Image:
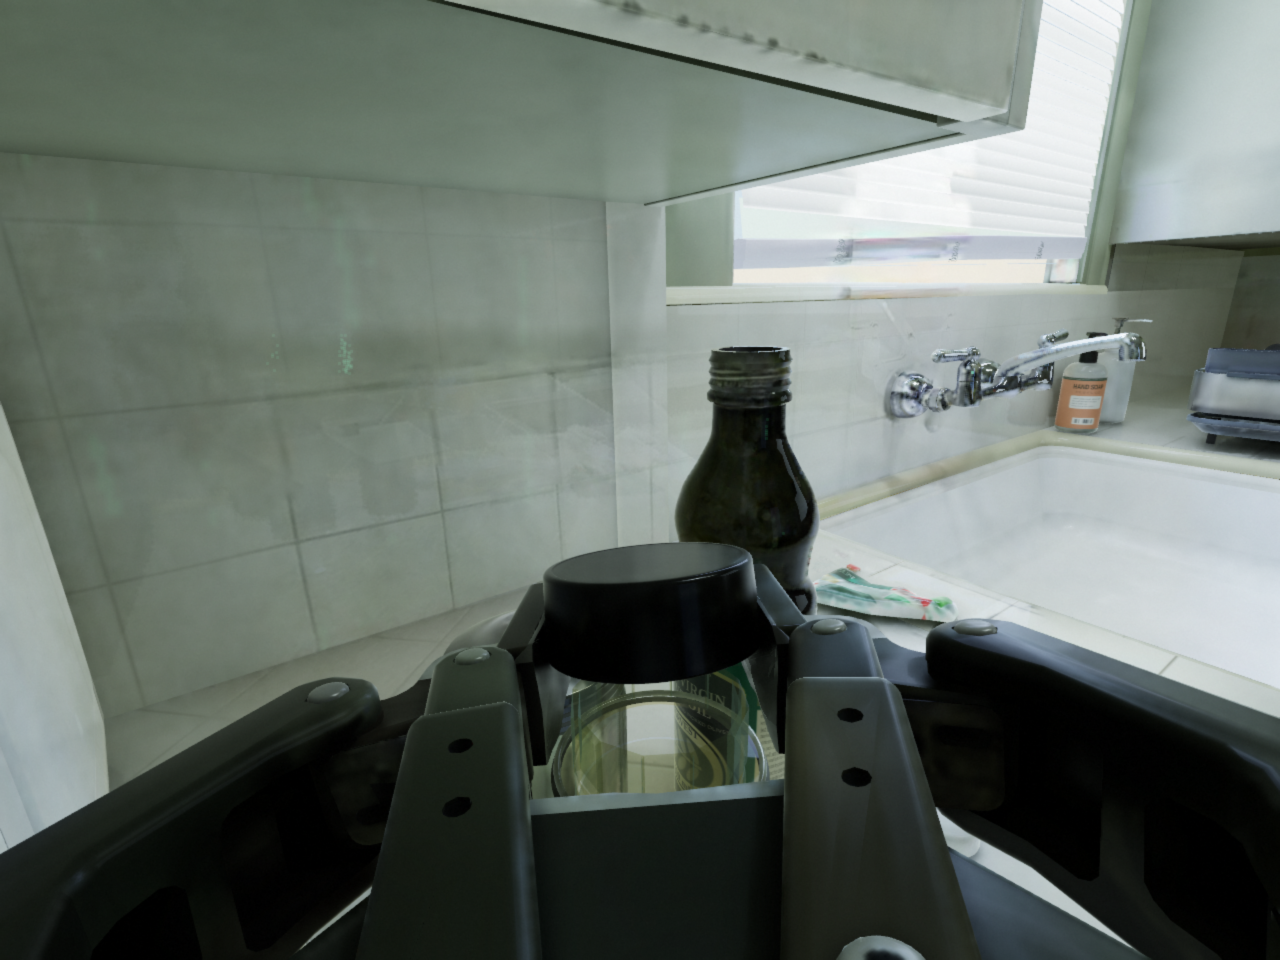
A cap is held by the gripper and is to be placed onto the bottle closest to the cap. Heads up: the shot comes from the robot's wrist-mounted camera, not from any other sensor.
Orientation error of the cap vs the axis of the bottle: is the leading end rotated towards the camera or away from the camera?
towards

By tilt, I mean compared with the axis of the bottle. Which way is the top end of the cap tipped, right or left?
It's tipped left.

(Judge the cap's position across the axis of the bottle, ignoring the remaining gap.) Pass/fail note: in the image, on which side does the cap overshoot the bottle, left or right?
Left

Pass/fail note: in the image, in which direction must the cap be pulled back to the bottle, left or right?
Right

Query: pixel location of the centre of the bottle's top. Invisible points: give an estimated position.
(658, 697)

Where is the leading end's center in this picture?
(654, 643)

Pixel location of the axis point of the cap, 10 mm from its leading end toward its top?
(649, 591)

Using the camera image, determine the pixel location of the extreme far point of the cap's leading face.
(655, 613)

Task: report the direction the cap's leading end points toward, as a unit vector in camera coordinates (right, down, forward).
[0.09, 0.99, 0.05]

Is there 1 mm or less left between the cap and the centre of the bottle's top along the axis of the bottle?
no

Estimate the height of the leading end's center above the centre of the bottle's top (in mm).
12.0

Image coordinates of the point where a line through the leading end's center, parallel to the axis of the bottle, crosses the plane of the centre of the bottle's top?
(655, 697)

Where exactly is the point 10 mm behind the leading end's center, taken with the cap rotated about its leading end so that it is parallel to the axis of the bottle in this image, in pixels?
(653, 595)

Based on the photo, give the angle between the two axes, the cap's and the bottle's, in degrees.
14
